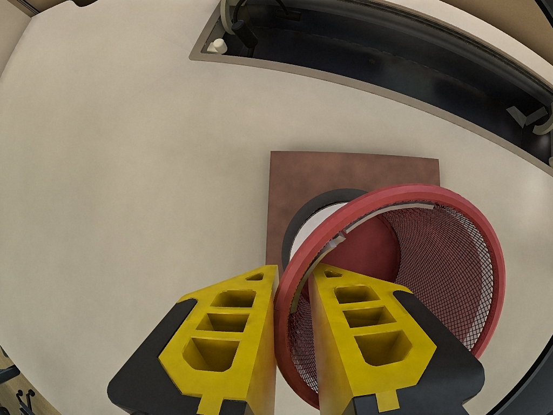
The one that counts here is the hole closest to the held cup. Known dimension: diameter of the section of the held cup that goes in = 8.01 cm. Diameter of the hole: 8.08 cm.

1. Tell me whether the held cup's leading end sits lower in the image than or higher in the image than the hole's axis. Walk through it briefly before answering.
Leading end at (347, 260), hole at (347, 254)
Gap along the axis ≈ 14.8 mm
Pushed straight in, it lands at (344, 258)
Its miss has a component of 3.8 px down in the image
Scale that way ≈ 1.35 px/mm
Offset = 3.8 / 1.35 = 2.8 mm
=> Lower

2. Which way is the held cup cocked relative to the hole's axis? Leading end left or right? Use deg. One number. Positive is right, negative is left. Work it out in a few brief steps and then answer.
Leading end at (347, 260)
30 mm back along its center line: (359, 272)
If it were straight, that would be at (354, 267)
The difference has a component of 4.7 px right
At about 1.71 px/mm, that's 4.7 / 1.71 = 2.7 mm
Its tail end leans asin(2.7 / 30) = 5° that way, so its leading end points left
=> -5

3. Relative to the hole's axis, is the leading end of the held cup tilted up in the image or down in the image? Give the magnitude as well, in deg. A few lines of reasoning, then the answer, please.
Leading end at (347, 260)
30 mm back along its center line: (359, 272)
If it were straight, that would be at (354, 267)
The difference has a component of 5.2 px down in the image
At about 1.73 px/mm, that's 5.2 / 1.73 = 3.0 mm
Its tail end leans asin(3.0 / 30) = 6° that way, so its leading end points up in the image
=> 6 degrees up

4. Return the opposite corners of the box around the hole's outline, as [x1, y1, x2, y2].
[292, 199, 398, 307]

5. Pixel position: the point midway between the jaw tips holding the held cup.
(293, 275)

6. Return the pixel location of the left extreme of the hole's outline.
(292, 254)

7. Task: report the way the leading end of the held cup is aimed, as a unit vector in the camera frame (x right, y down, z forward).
[0.04, -0.03, 1.00]
